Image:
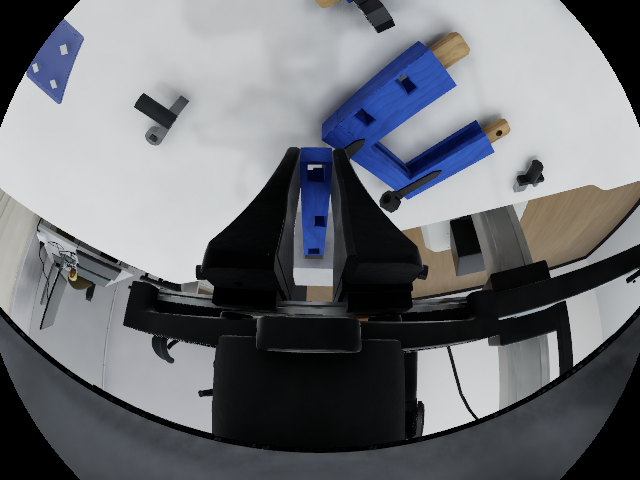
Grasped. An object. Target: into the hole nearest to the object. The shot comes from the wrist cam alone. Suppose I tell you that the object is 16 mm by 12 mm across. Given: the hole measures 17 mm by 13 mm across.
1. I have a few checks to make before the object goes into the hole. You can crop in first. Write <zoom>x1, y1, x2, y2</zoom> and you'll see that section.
<zoom>270, 180, 370, 280</zoom>
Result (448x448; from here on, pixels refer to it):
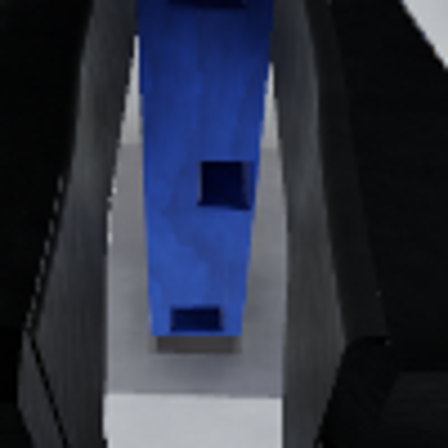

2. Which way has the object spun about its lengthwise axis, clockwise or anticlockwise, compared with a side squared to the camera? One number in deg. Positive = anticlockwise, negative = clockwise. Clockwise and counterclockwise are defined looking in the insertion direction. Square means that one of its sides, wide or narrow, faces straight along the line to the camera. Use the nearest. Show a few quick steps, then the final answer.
Across its leading end, its midline runs from (150, 307) to (240, 306)
Square to the camera, that would run from (150, 306) to (240, 308)
So it's rolled about 2° anticlockwise
So: 2

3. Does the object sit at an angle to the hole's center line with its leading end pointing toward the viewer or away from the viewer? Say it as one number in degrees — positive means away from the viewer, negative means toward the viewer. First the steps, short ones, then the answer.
If it were straight, the object would be seen about 25° from end-on
It's seen about 30° from end-on
Its rear end leans 30 - 25 = 5° away from the viewer, so its leading end points toward the viewer
So: -5

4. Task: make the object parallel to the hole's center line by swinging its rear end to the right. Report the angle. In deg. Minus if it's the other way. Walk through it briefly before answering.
Leading end at (195, 307)
50 mm back along its center line: (200, 126)
If it were straight, that would be at (197, 150)
The difference has a component of 2.4 px to the right
At about 7.26 px/mm, that's 2.4 / 7.26 = 0.3 mm
Its rear end leans asin(0.3 / 50) = 0° that way
So: 0

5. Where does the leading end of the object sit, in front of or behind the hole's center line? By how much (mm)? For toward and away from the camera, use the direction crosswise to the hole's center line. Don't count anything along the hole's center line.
in front, 0.6 mm

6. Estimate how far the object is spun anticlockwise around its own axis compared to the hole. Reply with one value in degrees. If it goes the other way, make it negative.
3
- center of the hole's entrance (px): (195, 321)
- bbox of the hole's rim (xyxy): [147, 288, 241, 355]
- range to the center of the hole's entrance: 19.4 cm
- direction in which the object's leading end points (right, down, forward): [-0.04, 0.53, 0.85]
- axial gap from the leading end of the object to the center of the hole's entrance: 7.4 mm
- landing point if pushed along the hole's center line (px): (195, 324)
